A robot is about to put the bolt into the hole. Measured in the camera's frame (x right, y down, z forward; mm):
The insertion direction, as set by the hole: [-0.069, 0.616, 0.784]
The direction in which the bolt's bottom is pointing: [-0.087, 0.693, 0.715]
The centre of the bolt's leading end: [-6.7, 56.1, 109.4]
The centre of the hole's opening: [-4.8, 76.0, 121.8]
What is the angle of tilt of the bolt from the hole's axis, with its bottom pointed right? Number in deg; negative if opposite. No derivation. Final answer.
-1.0

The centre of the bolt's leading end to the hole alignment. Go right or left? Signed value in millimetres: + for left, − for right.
-3.4

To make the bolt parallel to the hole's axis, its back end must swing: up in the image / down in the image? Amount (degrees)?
5.9 degrees down

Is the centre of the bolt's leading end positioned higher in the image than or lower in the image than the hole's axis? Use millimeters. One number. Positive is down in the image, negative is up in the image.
-8.0
